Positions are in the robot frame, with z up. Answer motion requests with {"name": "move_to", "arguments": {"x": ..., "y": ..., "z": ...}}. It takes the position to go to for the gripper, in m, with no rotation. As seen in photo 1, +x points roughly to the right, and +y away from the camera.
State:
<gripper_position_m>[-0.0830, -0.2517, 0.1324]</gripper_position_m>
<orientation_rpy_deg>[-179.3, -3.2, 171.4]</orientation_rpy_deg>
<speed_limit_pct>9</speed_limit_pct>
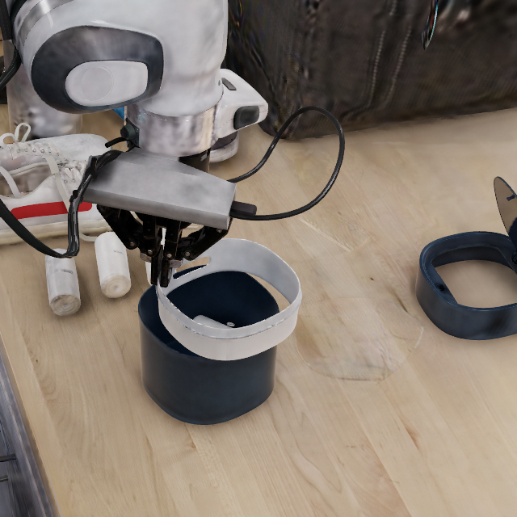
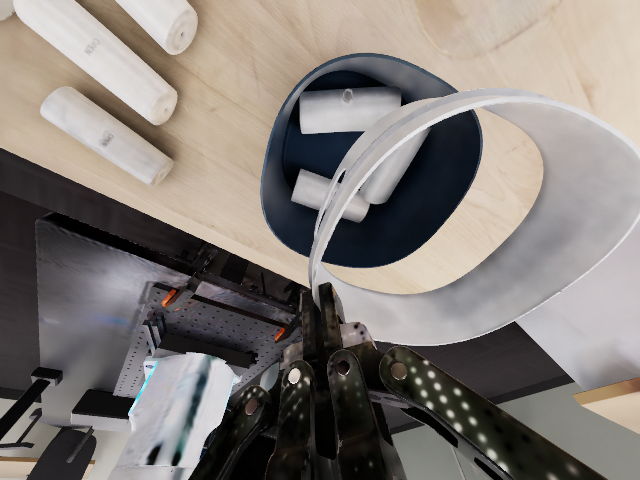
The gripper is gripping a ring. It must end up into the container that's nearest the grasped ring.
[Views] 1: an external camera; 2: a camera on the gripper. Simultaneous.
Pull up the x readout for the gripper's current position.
-0.0830
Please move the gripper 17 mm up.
{"name": "move_to", "arguments": {"x": -0.0830, "y": -0.2517, "z": 0.1494}}
